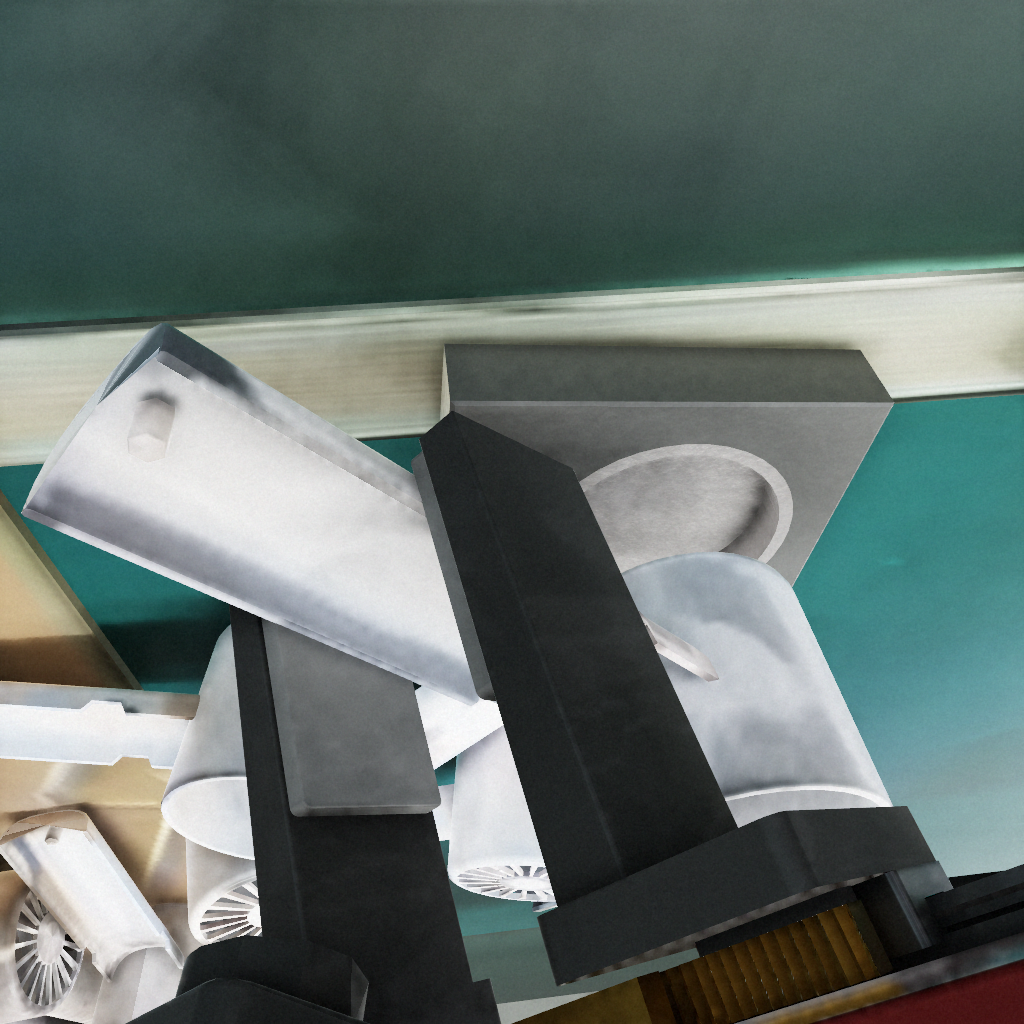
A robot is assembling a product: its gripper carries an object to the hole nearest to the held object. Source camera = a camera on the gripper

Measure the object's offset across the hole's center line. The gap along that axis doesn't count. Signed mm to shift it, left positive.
-3.4 mm
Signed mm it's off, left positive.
3.4 mm
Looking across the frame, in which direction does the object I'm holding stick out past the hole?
To the left.
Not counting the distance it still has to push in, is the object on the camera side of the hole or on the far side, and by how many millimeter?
On the camera side, 3.6 mm.
